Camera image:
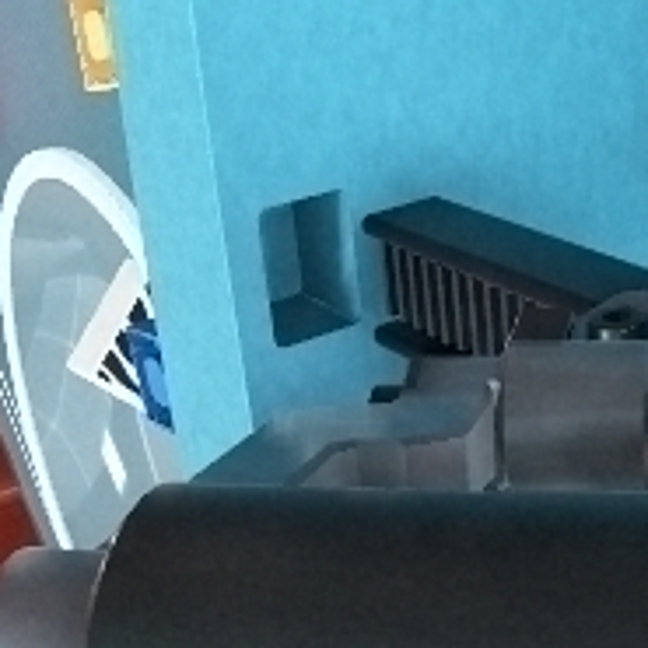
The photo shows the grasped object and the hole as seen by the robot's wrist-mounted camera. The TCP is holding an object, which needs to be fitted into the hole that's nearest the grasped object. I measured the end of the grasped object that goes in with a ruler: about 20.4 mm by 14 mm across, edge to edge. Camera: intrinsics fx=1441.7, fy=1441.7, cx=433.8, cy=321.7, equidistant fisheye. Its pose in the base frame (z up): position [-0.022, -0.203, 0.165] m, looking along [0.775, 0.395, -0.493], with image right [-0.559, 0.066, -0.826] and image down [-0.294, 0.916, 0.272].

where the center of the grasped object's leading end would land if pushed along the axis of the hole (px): (397, 266)
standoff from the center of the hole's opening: 1.7 mm
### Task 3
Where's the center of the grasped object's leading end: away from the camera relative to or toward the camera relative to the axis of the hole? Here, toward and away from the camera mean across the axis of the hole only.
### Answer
away
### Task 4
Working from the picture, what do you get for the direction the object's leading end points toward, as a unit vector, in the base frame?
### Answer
[1.00, 0.03, 0.01]
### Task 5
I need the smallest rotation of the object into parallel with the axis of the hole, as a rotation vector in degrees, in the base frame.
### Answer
[0, 1, 0]
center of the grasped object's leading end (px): (403, 268)
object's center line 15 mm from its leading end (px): (462, 293)
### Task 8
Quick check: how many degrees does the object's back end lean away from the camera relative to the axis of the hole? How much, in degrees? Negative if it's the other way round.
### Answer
1
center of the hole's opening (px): (311, 268)
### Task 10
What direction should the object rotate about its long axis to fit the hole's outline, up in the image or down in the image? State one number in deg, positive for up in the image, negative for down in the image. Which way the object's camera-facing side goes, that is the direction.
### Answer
0
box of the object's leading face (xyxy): [356, 192, 447, 345]
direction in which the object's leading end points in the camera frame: [-0.57, -0.26, 0.78]
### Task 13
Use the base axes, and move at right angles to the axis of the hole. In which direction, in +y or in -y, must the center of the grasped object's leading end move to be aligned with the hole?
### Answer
-y
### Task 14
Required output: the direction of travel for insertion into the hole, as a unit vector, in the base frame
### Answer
[1.00, 0.04, 0.00]
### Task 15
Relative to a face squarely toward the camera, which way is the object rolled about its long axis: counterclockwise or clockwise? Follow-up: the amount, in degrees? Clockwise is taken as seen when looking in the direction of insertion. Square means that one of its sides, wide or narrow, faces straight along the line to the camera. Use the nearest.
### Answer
counterclockwise, 34°
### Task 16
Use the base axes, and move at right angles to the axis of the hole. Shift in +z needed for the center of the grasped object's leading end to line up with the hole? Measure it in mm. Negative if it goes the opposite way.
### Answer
14.4
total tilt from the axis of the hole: 1°
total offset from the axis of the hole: 14.8 mm
